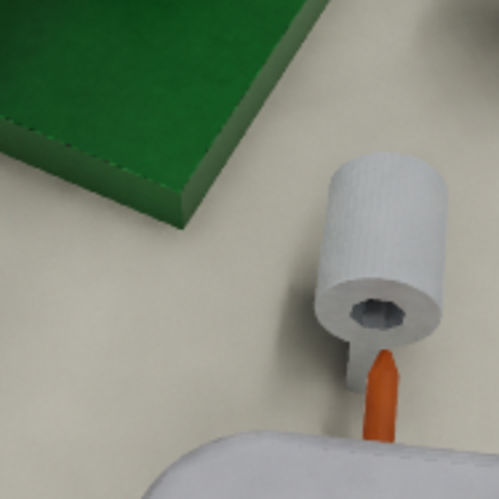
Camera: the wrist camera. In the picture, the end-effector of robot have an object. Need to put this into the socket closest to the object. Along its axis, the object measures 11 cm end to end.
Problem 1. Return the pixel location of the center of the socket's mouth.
(377, 314)

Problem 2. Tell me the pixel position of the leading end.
(385, 352)

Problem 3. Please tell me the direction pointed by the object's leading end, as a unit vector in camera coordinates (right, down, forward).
[0.09, -0.91, 0.40]

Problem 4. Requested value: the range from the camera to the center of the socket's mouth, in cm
19.7 cm

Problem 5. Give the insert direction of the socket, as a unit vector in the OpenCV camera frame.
[0.09, -0.91, 0.41]

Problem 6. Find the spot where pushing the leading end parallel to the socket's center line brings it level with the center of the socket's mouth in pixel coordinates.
(387, 320)

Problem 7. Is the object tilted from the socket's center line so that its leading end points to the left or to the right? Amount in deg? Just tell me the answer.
0°

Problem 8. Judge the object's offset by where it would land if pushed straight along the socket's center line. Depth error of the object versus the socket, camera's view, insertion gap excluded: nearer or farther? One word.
farther

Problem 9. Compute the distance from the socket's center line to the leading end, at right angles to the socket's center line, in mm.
2.9
